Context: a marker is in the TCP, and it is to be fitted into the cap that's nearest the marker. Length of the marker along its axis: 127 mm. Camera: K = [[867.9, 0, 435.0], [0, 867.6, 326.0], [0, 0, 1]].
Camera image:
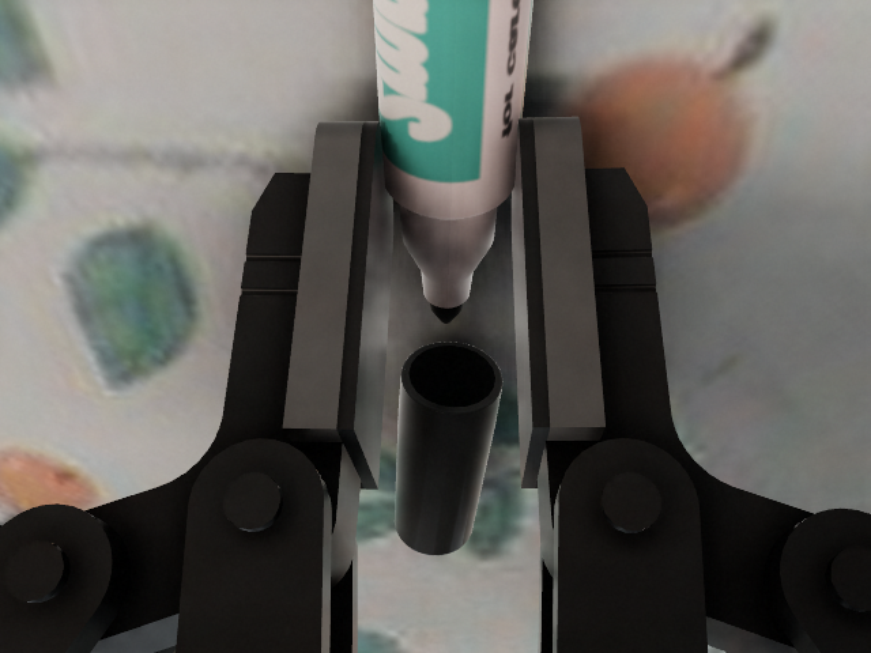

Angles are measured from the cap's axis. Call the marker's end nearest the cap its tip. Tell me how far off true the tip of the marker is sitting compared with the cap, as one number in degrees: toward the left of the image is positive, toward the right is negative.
-3°

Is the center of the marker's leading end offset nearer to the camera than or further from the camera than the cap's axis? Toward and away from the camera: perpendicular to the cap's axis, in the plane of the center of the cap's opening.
Further

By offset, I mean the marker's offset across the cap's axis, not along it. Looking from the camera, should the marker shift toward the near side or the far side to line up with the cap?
Near side

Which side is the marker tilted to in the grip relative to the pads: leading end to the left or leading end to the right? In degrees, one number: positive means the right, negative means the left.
-2

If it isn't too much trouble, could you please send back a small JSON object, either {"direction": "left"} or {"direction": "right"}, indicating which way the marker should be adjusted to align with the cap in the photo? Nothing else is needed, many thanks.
{"direction": "right"}

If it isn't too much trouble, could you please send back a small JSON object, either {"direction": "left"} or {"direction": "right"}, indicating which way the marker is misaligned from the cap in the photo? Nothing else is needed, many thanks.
{"direction": "left"}
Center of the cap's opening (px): (452, 375)
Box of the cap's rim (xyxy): [409, 345, 494, 407]
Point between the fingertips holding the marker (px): (449, 215)
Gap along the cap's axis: 8.7 mm
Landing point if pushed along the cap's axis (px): (441, 362)

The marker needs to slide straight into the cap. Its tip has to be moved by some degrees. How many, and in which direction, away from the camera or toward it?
8 degrees, toward the camera.

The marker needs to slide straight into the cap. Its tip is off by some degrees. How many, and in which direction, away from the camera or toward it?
8 degrees, away from the camera.
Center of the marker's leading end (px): (446, 319)
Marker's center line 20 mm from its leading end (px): (448, 215)
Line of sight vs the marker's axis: 41°
